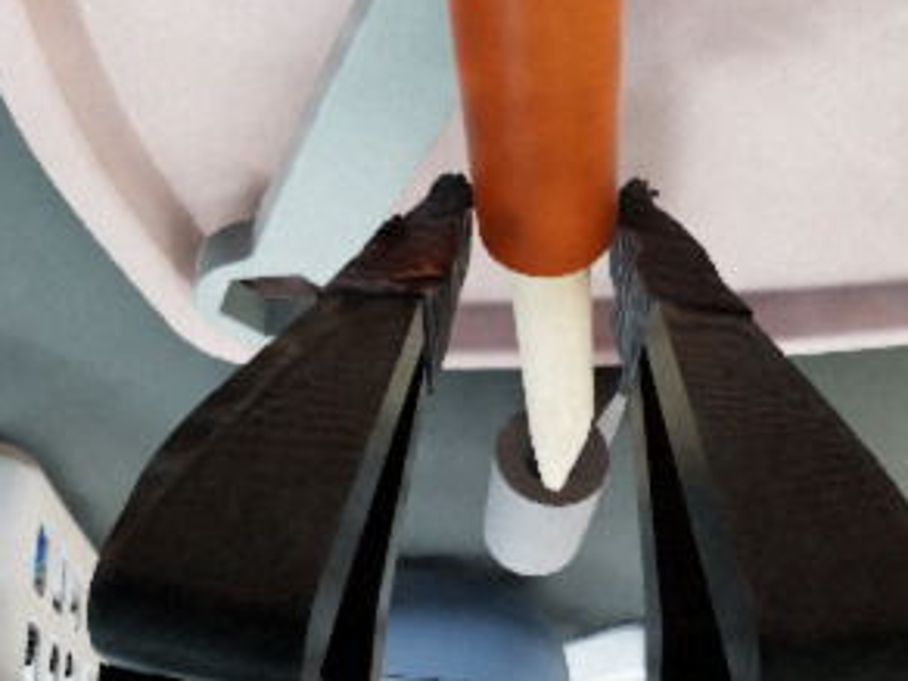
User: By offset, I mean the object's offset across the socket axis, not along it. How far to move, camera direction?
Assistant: 3.2 mm away from the camera.
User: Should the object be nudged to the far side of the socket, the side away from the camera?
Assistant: Yes
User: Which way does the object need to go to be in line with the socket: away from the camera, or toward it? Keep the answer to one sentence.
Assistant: It needs to go away from the camera.
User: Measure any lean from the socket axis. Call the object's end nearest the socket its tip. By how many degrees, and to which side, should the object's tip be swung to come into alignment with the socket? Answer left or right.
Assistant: 9 degrees, left
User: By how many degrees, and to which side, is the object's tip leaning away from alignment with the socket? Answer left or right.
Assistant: 9 degrees, right
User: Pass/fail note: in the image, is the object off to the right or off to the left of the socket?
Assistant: Off to the right
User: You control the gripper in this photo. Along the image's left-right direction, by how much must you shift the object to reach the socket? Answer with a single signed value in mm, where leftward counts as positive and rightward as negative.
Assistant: +3.0 mm
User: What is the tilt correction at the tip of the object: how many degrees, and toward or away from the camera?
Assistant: 3° toward the camera
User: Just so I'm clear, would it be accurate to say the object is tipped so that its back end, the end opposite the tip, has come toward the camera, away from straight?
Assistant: Yes
